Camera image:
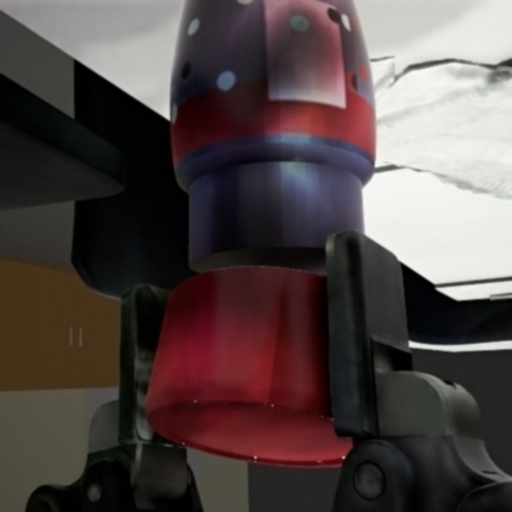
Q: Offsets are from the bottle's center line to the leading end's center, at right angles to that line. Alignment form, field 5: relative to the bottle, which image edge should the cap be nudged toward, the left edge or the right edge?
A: Right edge
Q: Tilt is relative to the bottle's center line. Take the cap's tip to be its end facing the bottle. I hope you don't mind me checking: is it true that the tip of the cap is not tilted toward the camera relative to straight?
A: Yes
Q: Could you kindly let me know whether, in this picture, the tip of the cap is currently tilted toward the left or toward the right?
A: The tip is tilted toward the right.
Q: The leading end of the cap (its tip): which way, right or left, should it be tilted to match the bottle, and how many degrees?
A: Left, 8.4°
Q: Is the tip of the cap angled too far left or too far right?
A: Too far right
